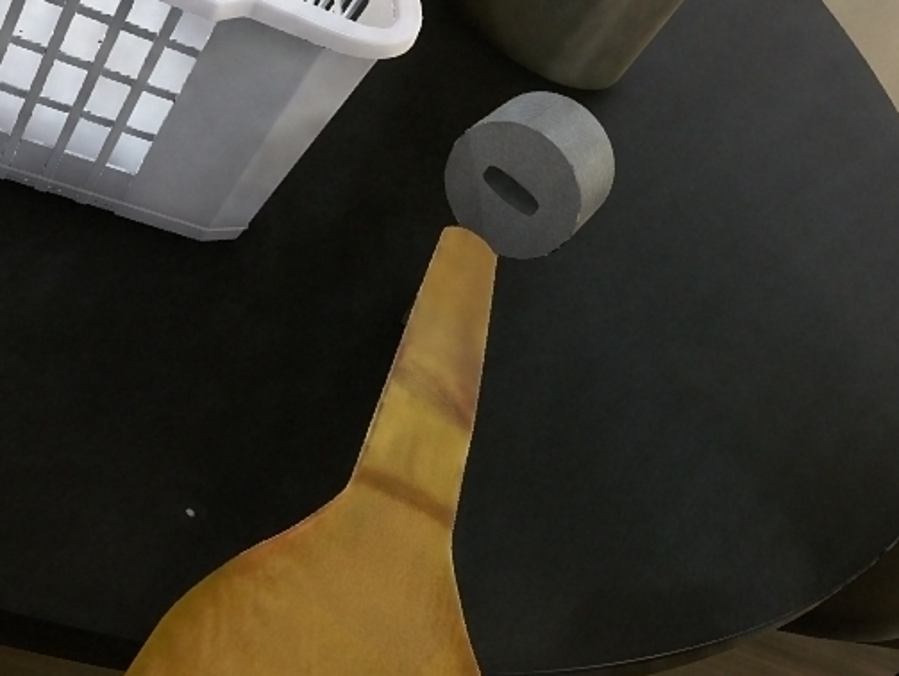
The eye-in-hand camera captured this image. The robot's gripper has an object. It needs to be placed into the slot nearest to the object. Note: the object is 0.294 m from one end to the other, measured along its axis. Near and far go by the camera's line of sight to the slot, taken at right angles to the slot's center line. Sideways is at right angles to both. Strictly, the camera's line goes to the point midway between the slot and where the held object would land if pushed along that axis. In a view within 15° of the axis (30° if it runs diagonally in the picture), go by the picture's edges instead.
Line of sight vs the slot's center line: 32°
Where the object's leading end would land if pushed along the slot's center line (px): [512, 204]
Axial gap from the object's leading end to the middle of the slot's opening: 34.2 mm
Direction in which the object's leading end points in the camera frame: [0.10, -0.30, 0.95]
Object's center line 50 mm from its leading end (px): [453, 296]
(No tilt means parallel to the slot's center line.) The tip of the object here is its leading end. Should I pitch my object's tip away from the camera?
No.
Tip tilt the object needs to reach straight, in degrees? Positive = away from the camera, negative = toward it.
-19°
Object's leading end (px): [470, 241]
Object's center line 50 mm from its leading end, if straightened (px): [396, 306]
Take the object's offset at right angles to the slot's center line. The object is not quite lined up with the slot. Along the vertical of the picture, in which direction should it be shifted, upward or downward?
Upward
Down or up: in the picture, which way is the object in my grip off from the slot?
down
